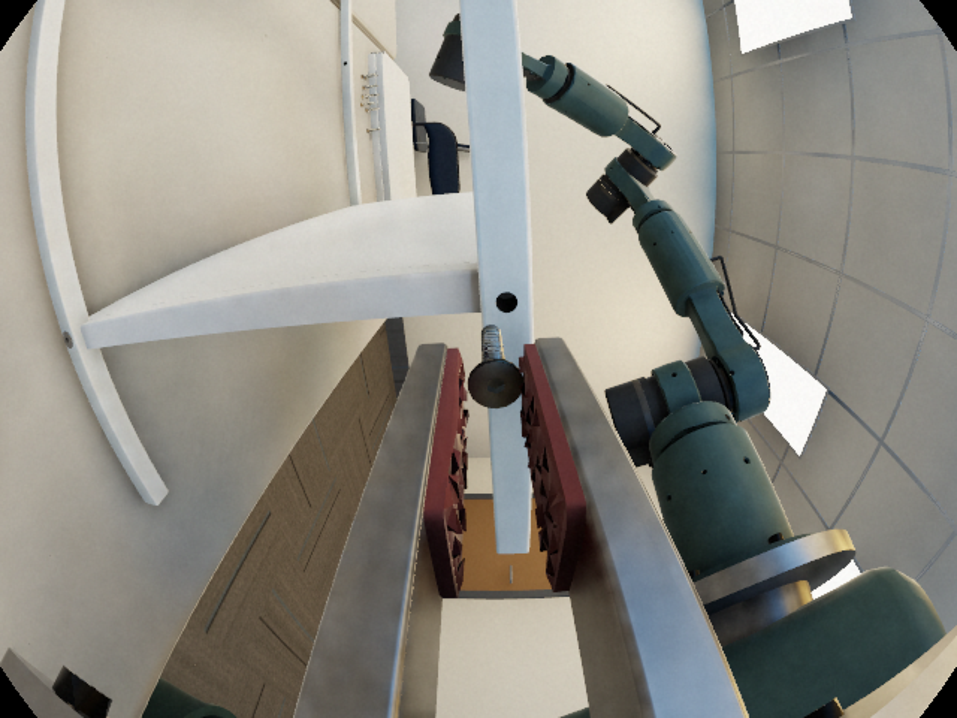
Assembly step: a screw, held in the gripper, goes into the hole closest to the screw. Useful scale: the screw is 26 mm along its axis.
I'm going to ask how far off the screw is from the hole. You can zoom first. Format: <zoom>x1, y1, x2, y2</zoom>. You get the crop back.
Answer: <zoom>420, 270, 570, 420</zoom>
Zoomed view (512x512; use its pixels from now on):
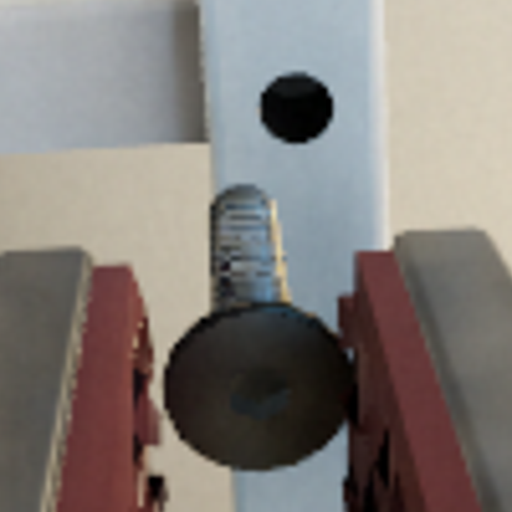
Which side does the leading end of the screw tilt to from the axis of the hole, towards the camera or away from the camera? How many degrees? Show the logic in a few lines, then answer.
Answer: If it were straight, the screw would be seen about 24° from end-on
It's seen about 22° from end-on
Its back end leans 24 - 22 = 2° towards the camera, so its leading end points away from the camera
So: Away, 2 deg
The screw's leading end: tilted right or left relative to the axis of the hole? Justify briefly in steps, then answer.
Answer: Leading end at (241, 213)
20 mm back along its center line: (254, 343)
If it were straight, that would be at (234, 353)
The difference has a component of 19.7 px right
At about 17.48 px/mm, that's 19.7 / 17.48 = 1.1 mm
Its back end leans asin(1.1 / 20) = 3° that way, so its leading end points left
So: Left
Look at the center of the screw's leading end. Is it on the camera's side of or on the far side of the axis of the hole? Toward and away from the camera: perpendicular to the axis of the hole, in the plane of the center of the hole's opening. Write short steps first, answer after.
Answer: Leading end at (241, 213), hole at (296, 108)
Gap along the axis ≈ 20.5 mm
Pushed straight in, it lands at (246, 116)
Its miss has a component of 8.2 px away from the camera
Scale that way ≈ 11.14 px/mm
Offset = 8.2 / 11.14 = 0.7 mm
So: Far side
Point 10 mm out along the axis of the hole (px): (298, 150)
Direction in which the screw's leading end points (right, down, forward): [-0.01, -0.43, 0.90]
